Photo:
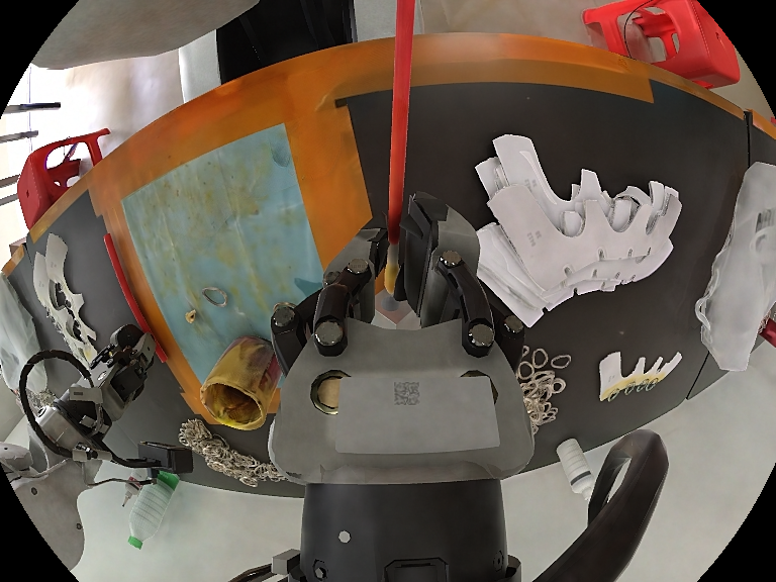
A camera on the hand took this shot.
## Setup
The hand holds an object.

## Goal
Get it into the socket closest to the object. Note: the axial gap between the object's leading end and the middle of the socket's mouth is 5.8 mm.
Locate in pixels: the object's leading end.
[391, 294]
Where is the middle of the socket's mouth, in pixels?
[390, 303]
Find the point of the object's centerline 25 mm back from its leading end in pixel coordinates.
[392, 269]
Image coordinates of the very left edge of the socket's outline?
[380, 303]
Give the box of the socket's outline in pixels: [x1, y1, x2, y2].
[380, 296, 400, 311]
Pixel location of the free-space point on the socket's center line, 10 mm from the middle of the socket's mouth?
[391, 293]
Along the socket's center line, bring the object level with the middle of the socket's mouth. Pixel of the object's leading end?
[390, 300]
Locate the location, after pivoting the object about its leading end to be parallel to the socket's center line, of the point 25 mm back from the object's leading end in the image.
[392, 266]
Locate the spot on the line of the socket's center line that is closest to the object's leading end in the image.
[390, 298]
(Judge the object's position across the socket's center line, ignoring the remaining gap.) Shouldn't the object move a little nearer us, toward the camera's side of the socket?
Yes
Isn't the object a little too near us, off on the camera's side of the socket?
No
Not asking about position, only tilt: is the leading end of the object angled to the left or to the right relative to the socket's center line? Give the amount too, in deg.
1° left
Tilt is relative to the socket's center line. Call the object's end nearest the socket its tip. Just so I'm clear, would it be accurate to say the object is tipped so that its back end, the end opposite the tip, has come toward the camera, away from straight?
Yes
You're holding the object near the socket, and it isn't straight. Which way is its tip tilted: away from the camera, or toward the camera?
away
